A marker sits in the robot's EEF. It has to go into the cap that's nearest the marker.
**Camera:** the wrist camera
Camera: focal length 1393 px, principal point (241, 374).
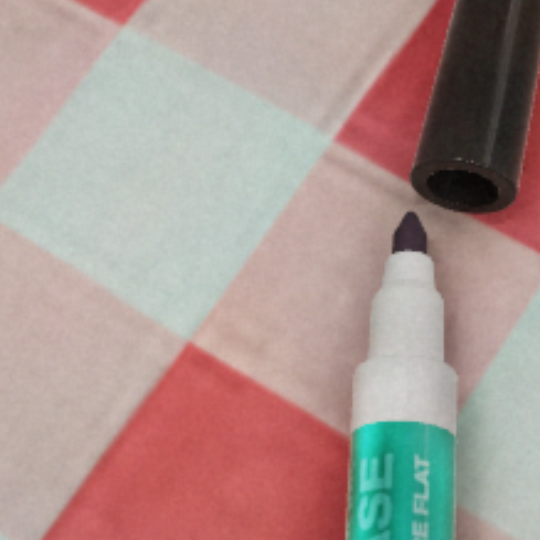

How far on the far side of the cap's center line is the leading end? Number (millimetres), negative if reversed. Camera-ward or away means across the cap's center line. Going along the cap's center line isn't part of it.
1
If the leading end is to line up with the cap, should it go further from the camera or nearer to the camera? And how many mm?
1 mm nearer
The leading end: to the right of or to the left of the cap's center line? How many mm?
7 mm left
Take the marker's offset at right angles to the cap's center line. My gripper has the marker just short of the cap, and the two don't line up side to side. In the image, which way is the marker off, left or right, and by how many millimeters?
Left, 7 mm
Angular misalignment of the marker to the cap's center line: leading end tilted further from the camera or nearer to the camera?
further
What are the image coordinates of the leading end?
(411, 212)
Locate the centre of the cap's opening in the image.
(462, 188)
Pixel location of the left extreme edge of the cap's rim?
(426, 181)
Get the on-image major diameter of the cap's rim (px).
73
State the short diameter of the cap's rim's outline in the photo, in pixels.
34
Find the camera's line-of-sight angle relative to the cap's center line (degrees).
62
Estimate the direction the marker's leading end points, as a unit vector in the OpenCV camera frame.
[0.08, -0.92, 0.38]
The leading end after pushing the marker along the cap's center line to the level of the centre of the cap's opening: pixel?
(418, 181)
